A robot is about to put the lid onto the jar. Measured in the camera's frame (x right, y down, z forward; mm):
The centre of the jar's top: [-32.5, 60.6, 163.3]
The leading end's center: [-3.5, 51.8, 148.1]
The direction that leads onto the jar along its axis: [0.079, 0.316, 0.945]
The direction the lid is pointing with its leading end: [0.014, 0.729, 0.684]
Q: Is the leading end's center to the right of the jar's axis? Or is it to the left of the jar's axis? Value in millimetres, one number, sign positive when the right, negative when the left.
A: 30
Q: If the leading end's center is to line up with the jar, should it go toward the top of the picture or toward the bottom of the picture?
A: Down
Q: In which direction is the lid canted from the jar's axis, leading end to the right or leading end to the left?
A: Left
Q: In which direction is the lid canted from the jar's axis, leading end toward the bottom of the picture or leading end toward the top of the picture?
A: Down
